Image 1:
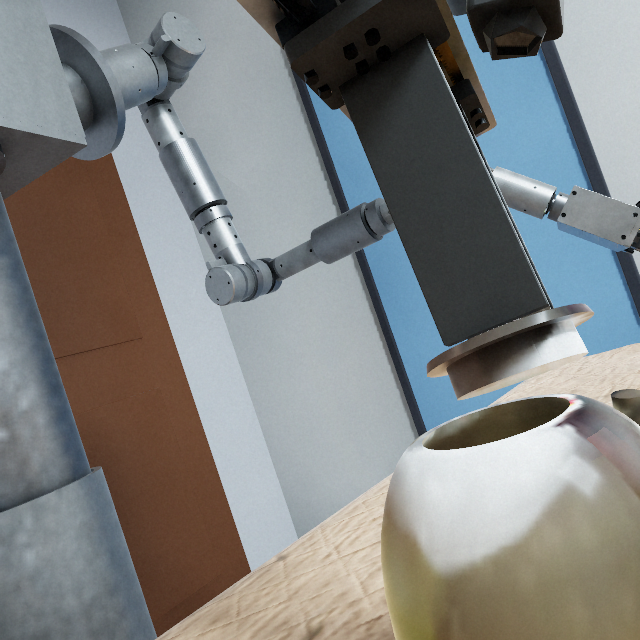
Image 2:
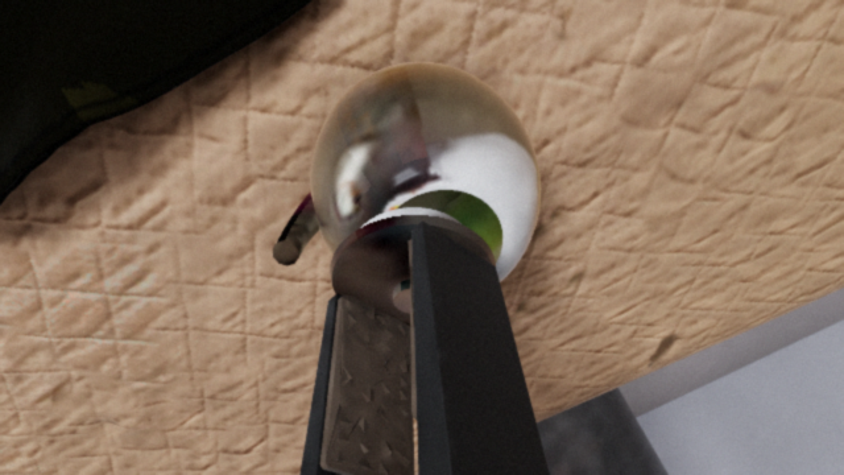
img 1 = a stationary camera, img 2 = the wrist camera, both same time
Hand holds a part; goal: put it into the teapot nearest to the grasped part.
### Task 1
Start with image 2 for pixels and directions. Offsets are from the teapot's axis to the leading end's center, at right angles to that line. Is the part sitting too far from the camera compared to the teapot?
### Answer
No
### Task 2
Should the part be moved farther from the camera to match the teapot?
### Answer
Yes
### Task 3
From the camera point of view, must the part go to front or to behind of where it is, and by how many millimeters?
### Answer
To behind, 6 mm
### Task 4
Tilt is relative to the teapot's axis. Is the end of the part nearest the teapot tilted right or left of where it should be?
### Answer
right
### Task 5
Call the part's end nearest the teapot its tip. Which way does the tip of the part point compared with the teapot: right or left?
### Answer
Right
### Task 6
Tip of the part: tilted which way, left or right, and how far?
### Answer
7° to the right
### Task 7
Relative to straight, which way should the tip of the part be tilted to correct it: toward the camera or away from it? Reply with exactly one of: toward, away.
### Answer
away
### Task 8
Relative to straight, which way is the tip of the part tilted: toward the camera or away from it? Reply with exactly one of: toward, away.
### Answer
toward
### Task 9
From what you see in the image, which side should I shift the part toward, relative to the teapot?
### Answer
The right
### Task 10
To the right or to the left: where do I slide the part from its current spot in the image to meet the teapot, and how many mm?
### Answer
To the right, 9 mm
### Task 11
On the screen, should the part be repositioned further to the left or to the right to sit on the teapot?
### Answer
It should be repositioned further to the right.
